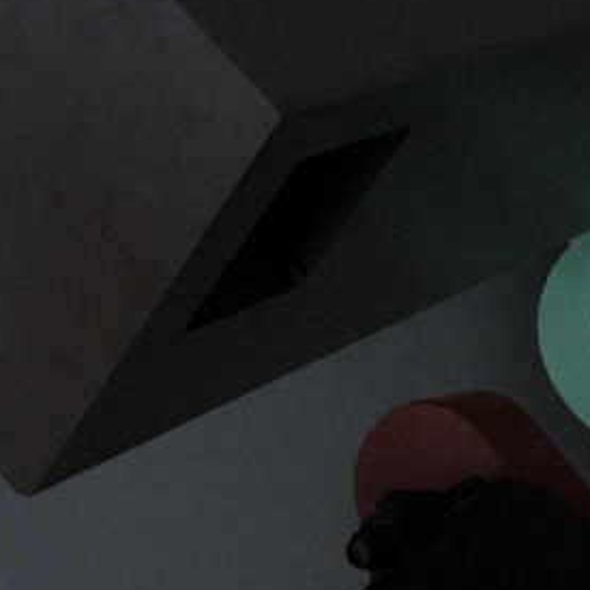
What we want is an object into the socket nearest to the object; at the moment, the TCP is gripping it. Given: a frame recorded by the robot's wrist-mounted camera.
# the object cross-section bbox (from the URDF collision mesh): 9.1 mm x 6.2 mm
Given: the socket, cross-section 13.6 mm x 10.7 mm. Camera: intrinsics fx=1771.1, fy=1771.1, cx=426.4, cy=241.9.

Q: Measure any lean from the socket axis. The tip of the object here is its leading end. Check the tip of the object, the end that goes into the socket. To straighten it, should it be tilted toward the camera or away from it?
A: Toward the camera

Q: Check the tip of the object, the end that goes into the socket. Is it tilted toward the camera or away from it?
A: Away from it

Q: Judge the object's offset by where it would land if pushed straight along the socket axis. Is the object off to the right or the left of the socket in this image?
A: The left

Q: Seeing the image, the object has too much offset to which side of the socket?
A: The left

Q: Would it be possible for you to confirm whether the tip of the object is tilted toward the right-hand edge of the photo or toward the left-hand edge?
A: It is tilted toward the right-hand edge.

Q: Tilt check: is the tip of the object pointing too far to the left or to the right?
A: right

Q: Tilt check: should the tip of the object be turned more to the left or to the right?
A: left
